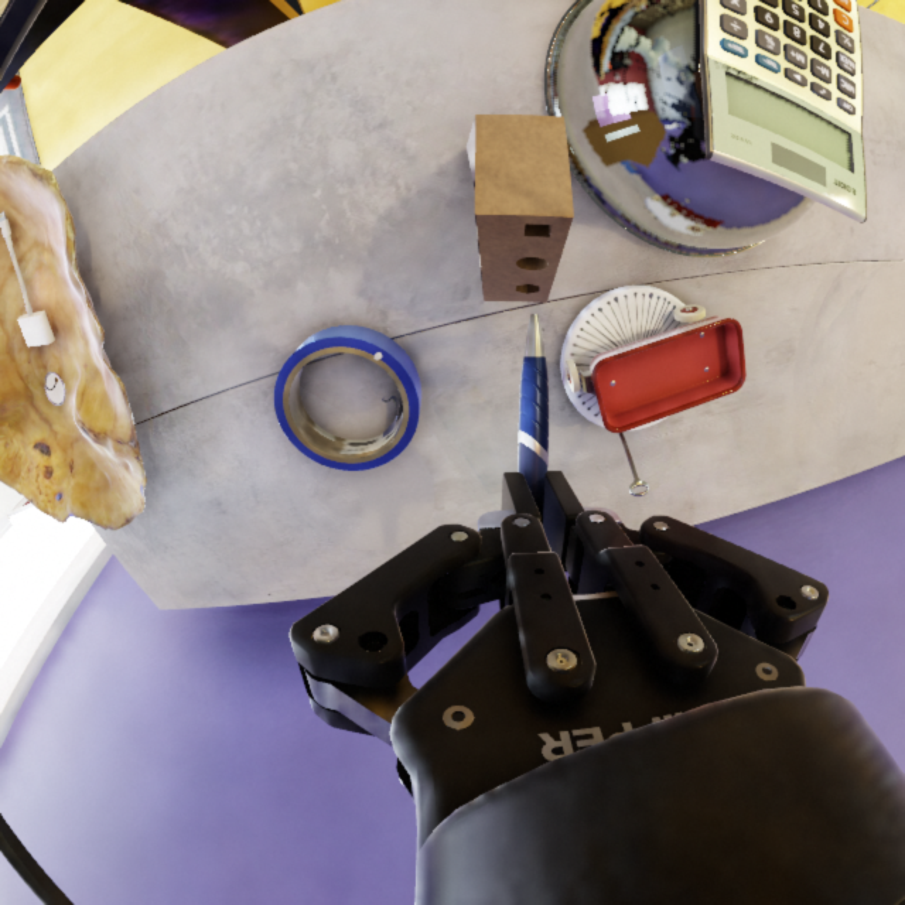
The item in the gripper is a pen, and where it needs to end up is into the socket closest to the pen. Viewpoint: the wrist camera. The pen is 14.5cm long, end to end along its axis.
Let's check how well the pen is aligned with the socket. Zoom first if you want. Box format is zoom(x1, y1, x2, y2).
zoom(430, 180, 650, 400)
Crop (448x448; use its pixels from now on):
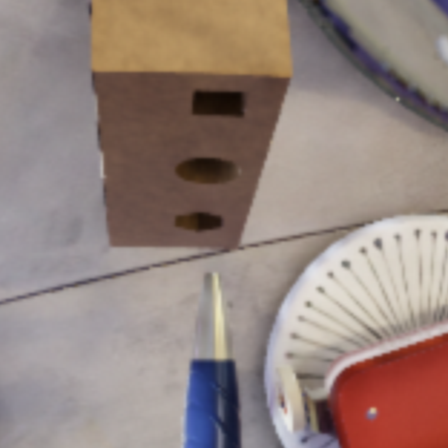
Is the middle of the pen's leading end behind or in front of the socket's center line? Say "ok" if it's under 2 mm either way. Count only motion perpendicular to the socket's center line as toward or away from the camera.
In front
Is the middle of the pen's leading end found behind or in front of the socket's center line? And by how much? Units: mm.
In front, 5 mm
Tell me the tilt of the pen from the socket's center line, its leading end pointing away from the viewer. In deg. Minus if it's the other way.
-12
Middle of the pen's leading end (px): (212, 273)
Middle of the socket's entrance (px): (207, 171)
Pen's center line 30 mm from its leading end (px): (212, 440)
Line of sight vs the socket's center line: 66°
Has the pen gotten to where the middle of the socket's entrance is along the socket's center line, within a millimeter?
No
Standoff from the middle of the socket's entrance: 23 mm
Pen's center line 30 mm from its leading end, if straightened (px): (212, 439)
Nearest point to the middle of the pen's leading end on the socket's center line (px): (209, 282)
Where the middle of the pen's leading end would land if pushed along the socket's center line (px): (210, 159)
